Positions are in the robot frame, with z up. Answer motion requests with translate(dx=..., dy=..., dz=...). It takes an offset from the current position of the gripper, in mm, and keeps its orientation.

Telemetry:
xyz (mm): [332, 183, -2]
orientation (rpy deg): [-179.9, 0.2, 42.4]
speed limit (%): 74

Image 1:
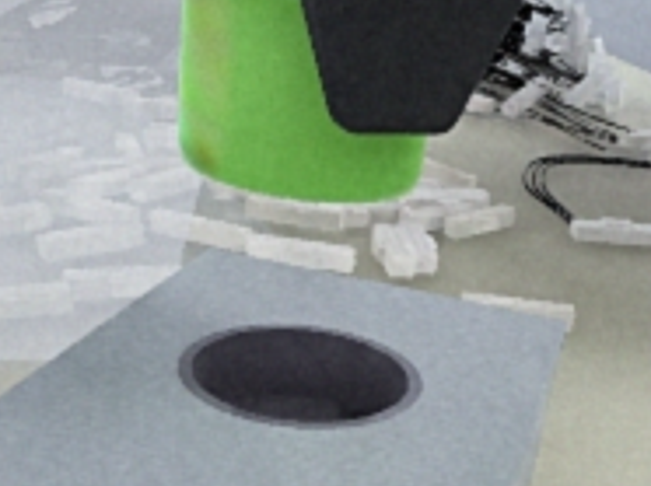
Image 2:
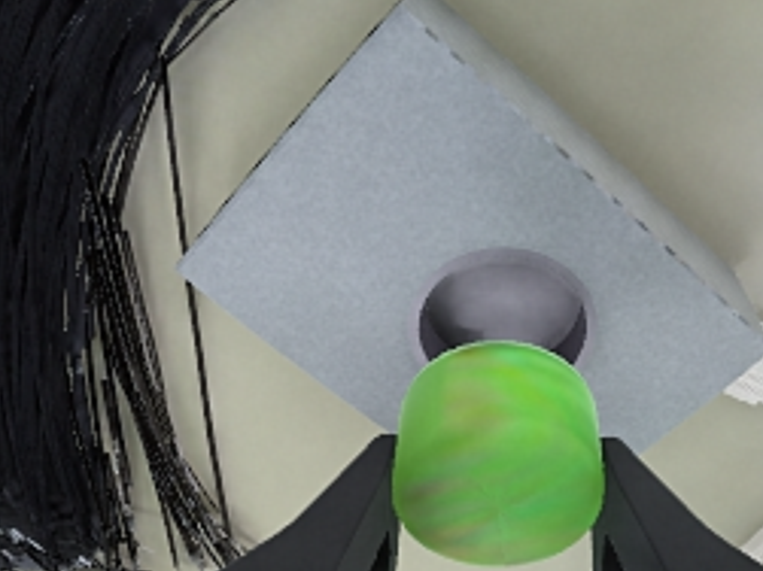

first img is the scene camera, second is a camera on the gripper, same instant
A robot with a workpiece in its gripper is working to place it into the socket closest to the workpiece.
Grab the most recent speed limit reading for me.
74%
